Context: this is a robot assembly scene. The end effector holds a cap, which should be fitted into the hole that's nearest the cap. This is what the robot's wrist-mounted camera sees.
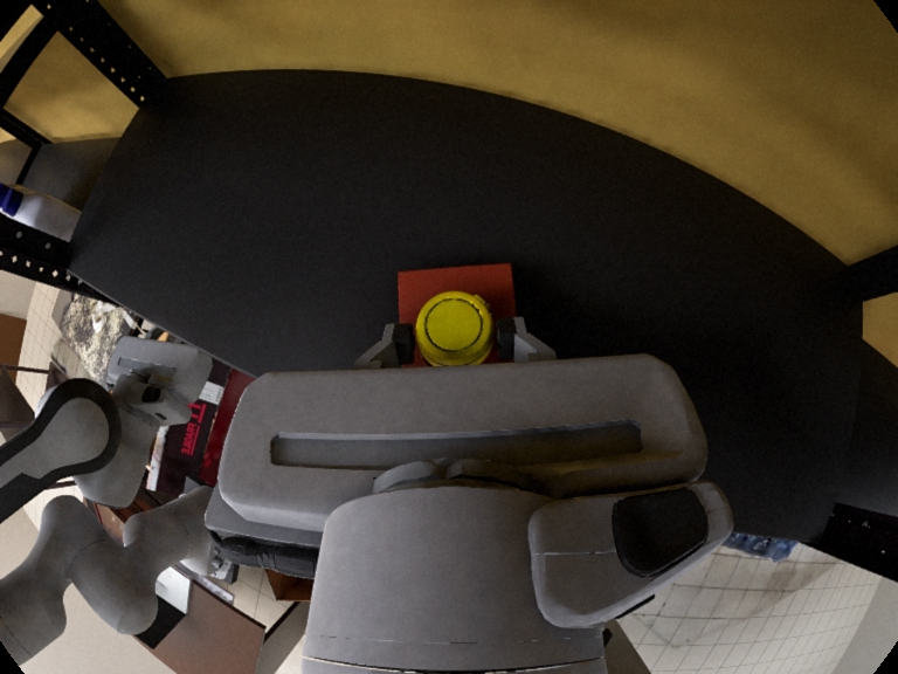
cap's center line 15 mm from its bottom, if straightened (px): [455, 329]
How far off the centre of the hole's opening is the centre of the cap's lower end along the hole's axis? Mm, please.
Hard to tell from nearly end-on: probably 0 to 15 mm. A look from the side would help.
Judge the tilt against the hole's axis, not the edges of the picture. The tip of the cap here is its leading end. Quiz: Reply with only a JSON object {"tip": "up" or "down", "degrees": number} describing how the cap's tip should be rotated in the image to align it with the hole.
{"tip": "up", "degrees": 11}
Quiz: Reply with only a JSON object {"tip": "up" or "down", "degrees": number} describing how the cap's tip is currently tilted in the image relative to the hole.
{"tip": "down", "degrees": 11}
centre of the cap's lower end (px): [456, 334]
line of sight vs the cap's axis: 20 degrees
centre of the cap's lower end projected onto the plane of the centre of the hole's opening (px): [457, 337]
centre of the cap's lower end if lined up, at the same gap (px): [453, 334]
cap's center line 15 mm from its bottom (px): [455, 324]
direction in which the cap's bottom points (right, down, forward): [0.07, 0.34, 0.94]
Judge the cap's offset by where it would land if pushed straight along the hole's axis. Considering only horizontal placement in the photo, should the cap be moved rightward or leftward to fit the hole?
It should be moved leftward.
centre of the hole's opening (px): [454, 337]
